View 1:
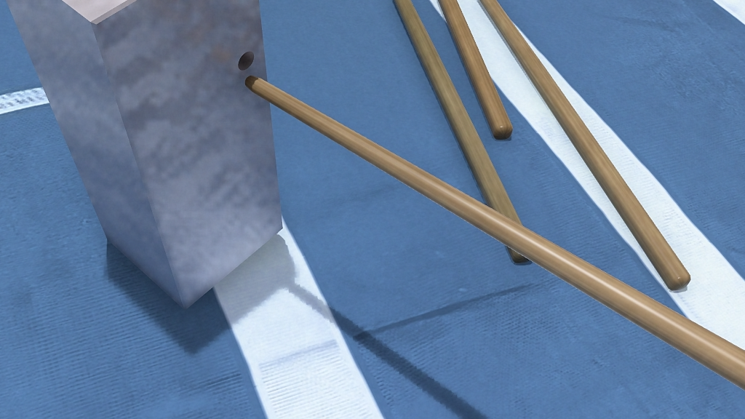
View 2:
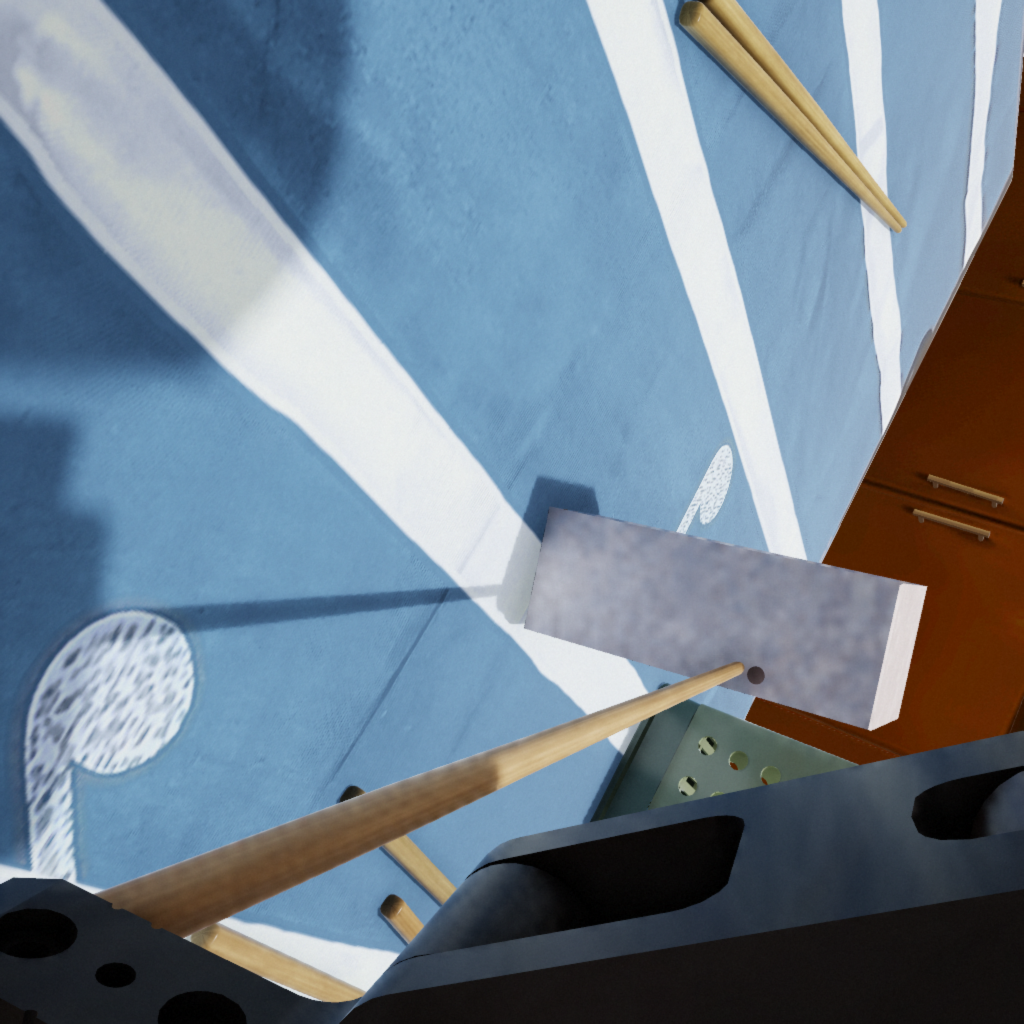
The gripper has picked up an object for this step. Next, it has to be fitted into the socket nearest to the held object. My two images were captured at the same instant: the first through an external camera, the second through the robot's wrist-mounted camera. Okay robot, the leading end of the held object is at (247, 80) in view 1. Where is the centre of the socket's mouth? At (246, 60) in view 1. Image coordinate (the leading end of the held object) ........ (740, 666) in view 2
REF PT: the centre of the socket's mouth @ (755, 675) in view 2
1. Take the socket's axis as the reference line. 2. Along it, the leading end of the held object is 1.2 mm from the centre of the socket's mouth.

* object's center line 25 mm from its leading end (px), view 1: (327, 126)
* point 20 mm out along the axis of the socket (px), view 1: (305, 103)
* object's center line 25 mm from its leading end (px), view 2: (710, 679)
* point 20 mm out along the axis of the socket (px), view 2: (732, 679)
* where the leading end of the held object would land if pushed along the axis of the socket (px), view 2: (741, 666)
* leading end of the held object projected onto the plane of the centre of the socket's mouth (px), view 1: (244, 77)
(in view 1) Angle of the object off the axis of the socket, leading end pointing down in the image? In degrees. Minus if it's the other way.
5
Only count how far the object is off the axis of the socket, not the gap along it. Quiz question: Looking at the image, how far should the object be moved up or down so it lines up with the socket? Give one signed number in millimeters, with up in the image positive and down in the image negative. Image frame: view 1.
+3.5 mm
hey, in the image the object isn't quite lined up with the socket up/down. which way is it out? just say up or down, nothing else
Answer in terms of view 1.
down
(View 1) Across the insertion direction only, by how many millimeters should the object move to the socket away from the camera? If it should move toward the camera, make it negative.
-3.2 mm
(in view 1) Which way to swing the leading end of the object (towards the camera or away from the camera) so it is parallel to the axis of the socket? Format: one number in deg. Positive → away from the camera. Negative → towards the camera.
1
